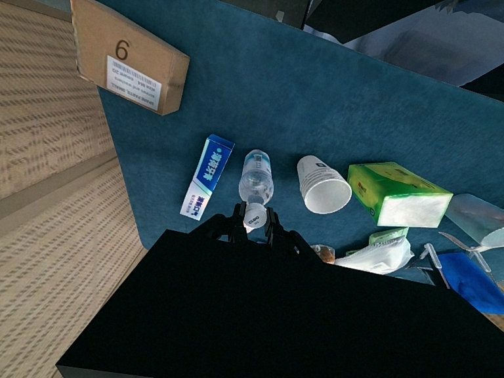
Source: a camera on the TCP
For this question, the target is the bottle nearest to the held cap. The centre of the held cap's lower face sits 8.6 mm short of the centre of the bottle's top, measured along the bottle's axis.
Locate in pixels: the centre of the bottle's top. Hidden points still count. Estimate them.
(255, 207)
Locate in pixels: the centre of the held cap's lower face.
(254, 212)
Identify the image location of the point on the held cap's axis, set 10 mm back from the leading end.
(254, 216)
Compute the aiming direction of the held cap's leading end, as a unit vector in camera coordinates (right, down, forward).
[0.02, -0.41, 0.91]
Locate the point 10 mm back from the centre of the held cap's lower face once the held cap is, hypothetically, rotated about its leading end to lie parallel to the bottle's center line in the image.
(254, 217)
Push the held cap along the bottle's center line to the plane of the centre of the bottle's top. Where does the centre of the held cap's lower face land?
(255, 207)
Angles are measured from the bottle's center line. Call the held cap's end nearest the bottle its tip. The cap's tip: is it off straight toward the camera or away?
Away, by 11°.
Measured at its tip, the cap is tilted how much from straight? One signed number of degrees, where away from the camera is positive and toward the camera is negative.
+11°
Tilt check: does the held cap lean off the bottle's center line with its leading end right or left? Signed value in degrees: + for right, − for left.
-1
